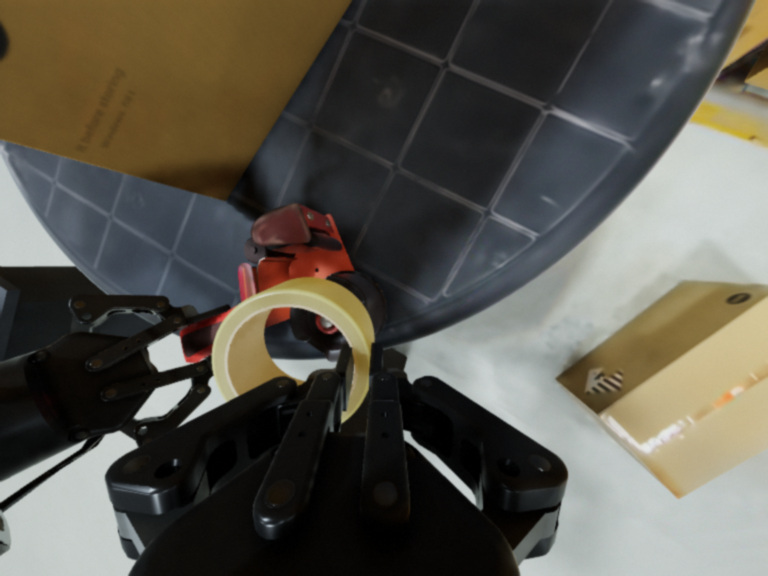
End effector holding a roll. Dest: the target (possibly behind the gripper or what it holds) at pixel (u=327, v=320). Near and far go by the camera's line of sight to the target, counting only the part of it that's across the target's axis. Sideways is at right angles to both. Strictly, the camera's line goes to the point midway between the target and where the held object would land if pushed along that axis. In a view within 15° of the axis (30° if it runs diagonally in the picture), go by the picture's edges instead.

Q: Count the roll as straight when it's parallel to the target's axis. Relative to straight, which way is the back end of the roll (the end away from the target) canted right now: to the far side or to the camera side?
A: Camera side
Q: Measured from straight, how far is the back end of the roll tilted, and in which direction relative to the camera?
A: 7°, toward the camera
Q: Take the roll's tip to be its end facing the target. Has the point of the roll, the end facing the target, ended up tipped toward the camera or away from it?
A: Away from it
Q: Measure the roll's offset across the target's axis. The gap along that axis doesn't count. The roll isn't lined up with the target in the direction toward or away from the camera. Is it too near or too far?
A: Too far
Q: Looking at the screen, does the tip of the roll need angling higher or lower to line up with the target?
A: Lower
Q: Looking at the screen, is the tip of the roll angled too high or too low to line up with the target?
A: Too high
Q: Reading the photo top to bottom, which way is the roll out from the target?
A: Toward the bottom
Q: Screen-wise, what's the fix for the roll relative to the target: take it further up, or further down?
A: Take it further up on the screen.
